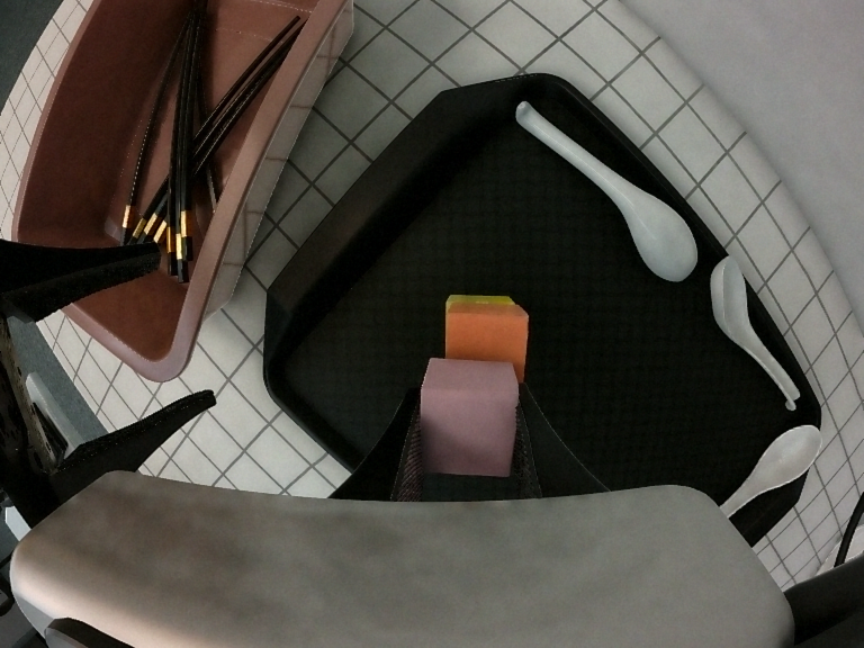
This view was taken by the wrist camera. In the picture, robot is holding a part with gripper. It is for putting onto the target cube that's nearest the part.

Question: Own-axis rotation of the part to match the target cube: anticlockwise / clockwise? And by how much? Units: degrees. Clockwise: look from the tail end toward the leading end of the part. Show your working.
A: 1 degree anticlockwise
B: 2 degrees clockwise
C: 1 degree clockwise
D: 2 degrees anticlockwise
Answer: Across its leading end, its midline runs from (428, 394) to (508, 399)
Matched to the target cube, that would run from (428, 396) to (508, 398)
So it's rolled about 2° clockwise
Answer: D
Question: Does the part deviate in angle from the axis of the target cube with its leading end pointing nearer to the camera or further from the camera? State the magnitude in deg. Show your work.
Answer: If it were straight, the part would be seen about 20° from end-on
It's seen about 24° from end-on
Its tail end leans 24 - 20 = 4° further from the camera, so its leading end points nearer to the camera
Answer: 4 degrees nearer
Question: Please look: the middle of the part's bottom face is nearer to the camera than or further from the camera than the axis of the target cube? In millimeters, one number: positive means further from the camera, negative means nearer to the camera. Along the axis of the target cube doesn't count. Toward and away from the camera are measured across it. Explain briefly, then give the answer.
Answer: Leading end at (468, 397), target cube at (486, 354)
Gap along the axis ≈ 3.7 mm
Pushed straight on, it lands at (468, 394)
Its miss has a component of 40.3 px further from the camera
Scale that way ≈ 2.25 px/mm
Offset = 40.3 / 2.25 = 17.9 mm
Answer: +17.9
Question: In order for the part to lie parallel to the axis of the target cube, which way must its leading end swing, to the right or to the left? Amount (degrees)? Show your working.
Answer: Leading end at (468, 397)
30 mm back along its center line: (467, 430)
If it were straight, that would be at (466, 425)
The difference has a component of 1.0 px to the right
At about 2.8 px/mm, that's 1.0 / 2.8 = 0.4 mm
Its tail end leans asin(0.4 / 30) = 1° that way, so its leading end points to the left
Answer: 1 degree right
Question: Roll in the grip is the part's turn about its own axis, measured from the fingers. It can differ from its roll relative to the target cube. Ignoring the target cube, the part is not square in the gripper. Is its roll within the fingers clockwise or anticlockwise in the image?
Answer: Clockwise
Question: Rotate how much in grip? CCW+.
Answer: +6°
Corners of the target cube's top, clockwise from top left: (446, 312), (529, 314), (524, 394), (444, 391)
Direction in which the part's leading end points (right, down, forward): [0.09, -0.23, 0.97]
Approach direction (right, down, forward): [0.10, -0.17, 0.98]
